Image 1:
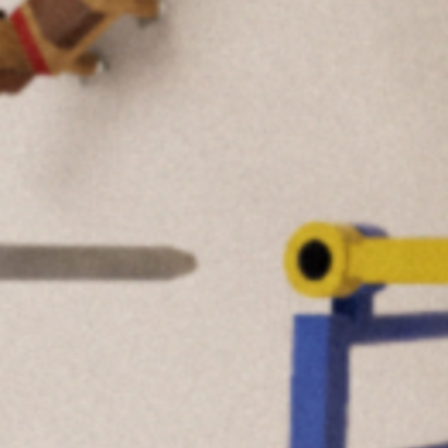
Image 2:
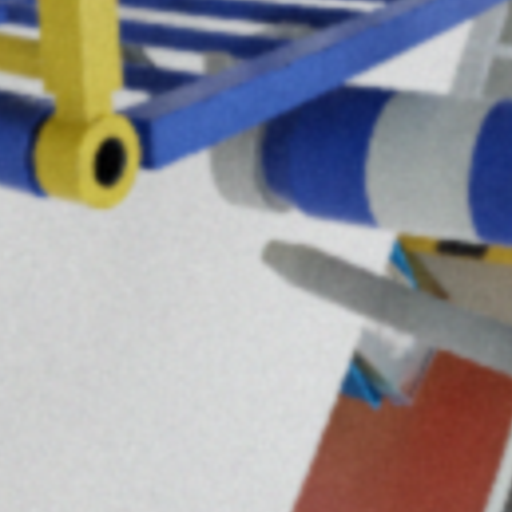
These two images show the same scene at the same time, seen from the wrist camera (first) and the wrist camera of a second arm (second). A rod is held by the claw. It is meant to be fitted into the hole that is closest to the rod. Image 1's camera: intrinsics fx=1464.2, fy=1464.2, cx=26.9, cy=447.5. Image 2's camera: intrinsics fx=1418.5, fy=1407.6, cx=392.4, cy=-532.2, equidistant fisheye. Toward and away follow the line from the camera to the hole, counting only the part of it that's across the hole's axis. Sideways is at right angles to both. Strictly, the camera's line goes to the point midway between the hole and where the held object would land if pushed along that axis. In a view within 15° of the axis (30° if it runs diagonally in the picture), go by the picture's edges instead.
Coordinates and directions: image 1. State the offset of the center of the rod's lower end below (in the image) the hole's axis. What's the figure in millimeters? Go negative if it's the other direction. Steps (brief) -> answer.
Leading end at (191, 263), hole at (314, 260)
Gap along the axis ≈ 24.7 mm
Pushed straight in, it lands at (274, 262)
Its miss has a component of 2.2 px down in the image
Scale that way ≈ 5.42 px/mm
Offset = 2.2 / 5.42 = 0.4 mm
So: 0.4
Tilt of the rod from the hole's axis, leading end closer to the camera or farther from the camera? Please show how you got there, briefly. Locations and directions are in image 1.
Leading end at (191, 263)
30 mm back along its center line: (46, 262)
If it were straight, that would be at (74, 265)
The difference has a component of 31.8 px farther from the camera
At about 4.39 px/mm, that's 31.8 / 4.39 = 7.2 mm
Its tail end leans asin(7.2 / 30) = 14° that way, so its leading end points closer to the camera
So: Closer
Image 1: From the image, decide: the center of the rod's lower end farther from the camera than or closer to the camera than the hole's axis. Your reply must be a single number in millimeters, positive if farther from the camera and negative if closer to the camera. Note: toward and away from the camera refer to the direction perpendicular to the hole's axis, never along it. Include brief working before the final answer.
Image 1: leading end at (191, 263), hole at (314, 260)
Image 2: leading end at (268, 251), hole at (110, 162)
Let g be the gap along the axis, d the offset away from image 1's camera, and s the offset downward in image 1
s ≈ 0.4 mm
In image 1 it looks 21.3 mm out along the axis: 0.56 g + 0.83 d = 21.3
In image 2 it looks 22.2 mm out along the axis: 0.8 g + 0.25 d + 0.54 s = 22.2
Solving: g = 24.7 mm, d = 9.0 mm
So: 9.0
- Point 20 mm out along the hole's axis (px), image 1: (248, 260)
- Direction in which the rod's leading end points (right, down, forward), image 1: [0.86, -0.06, 0.51]
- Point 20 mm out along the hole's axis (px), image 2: (232, 185)
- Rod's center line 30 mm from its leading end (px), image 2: (475, 336)
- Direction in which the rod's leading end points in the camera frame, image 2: [-0.87, -0.14, 0.47]
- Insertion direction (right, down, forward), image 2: [-0.89, 0.10, 0.44]
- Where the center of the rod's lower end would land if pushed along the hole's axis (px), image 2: (117, 219)
